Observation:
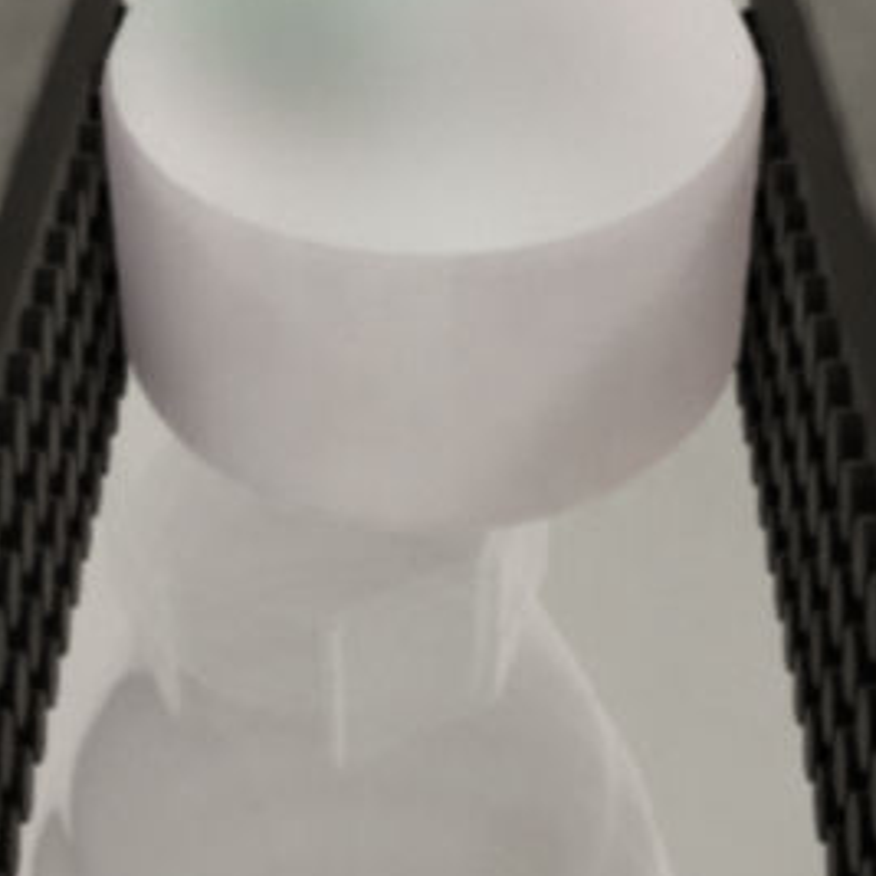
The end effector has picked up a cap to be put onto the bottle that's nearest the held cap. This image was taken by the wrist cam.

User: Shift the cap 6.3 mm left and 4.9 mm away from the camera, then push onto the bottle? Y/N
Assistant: No. Tilt the cap's rear end 10 degrees towards the camera, pivoting on its lower end. Then make that move, and push it straight on.

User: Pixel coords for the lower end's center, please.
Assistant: [430, 332]

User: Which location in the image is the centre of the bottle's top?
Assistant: [320, 436]

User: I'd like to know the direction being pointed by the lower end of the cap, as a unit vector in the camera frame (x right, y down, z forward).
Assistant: [0.03, 0.79, 0.62]

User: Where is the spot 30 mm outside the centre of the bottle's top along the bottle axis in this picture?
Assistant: [309, 87]

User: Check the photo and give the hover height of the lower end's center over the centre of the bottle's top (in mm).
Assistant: 15.9

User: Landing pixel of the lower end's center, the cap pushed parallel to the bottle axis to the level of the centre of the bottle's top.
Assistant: [427, 503]
